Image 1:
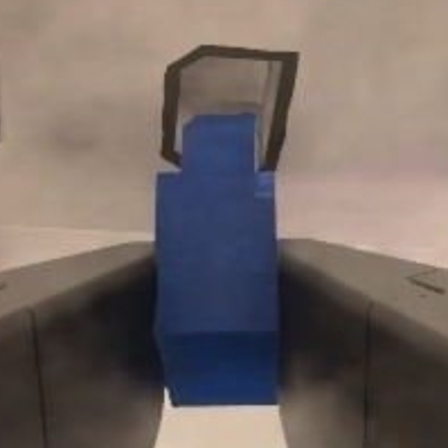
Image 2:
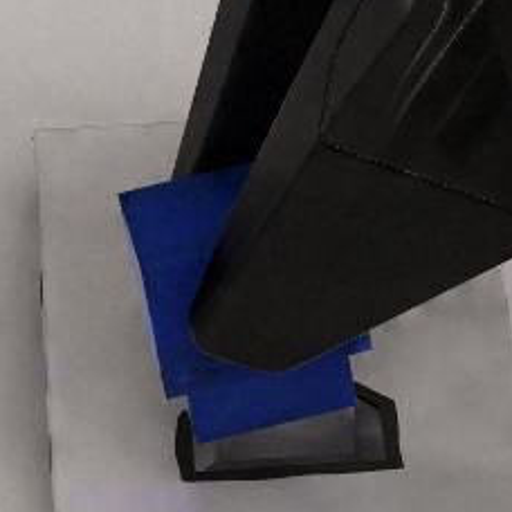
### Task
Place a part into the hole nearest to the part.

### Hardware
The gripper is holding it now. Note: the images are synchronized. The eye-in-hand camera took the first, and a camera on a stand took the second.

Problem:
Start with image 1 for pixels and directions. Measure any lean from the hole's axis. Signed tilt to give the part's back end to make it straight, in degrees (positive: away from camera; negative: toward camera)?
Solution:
-6.9°
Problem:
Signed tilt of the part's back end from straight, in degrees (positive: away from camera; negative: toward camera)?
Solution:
+6.9°
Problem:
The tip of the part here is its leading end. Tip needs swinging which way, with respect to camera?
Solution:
Away from the camera.
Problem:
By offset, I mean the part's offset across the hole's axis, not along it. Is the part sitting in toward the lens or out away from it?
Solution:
out
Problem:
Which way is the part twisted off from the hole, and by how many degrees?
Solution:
Counterclockwise, 7.5°
